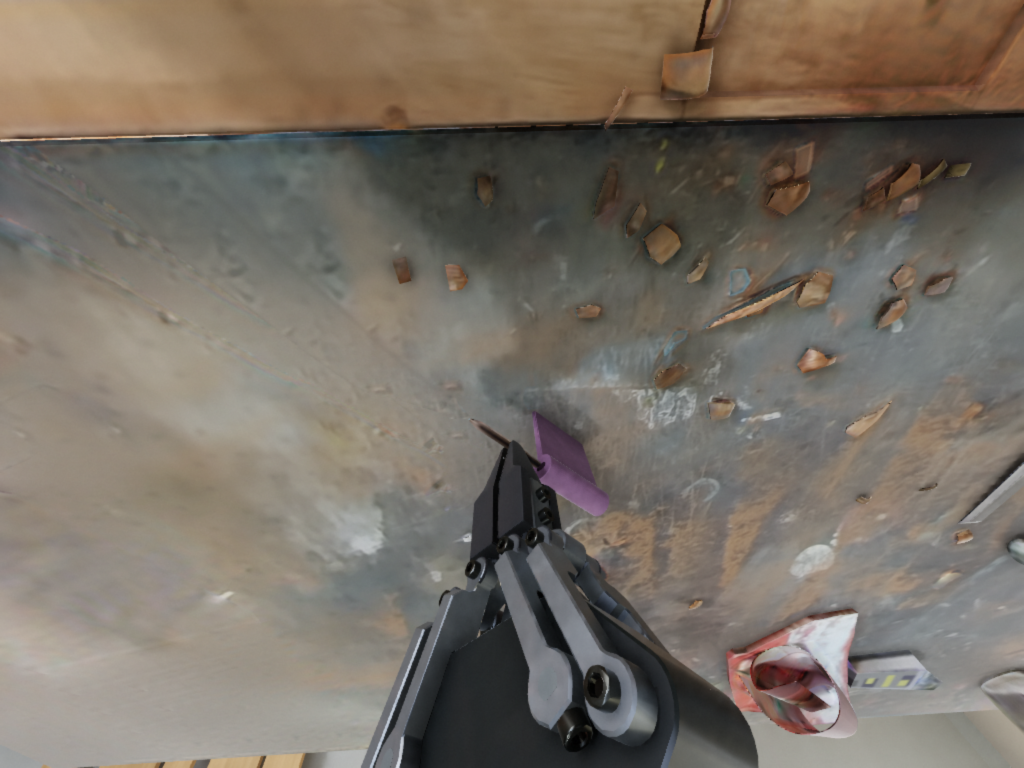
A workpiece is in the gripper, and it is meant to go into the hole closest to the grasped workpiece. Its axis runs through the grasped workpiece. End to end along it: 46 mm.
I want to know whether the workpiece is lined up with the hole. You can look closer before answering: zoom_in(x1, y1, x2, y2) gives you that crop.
zoom_in(470, 410, 570, 510)
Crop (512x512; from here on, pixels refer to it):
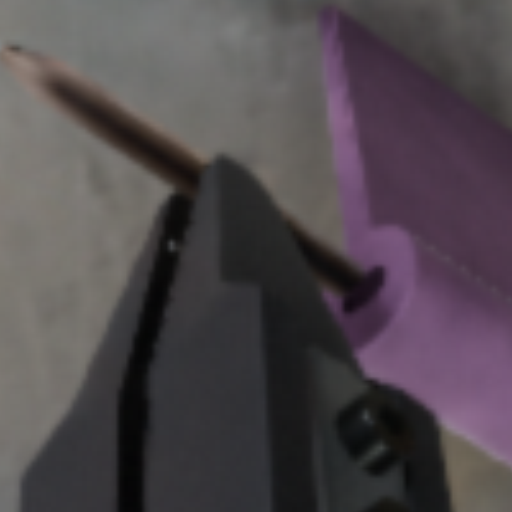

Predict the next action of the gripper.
Swing the workpiece's back end 2° further from the camera, pivoting on its leading end. Move the workpiece 2.4 mm nearer to the camera. Then guide it straight in.
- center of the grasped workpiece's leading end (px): (351, 282)
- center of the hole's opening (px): (364, 289)
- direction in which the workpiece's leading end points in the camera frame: [0.74, 0.56, 0.38]
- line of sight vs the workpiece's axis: 56°
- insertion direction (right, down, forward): [0.76, 0.55, 0.34]
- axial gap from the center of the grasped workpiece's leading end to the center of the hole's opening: 0.2 mm
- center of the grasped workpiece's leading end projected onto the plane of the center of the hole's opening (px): (353, 283)
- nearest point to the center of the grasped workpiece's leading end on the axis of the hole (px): (362, 288)
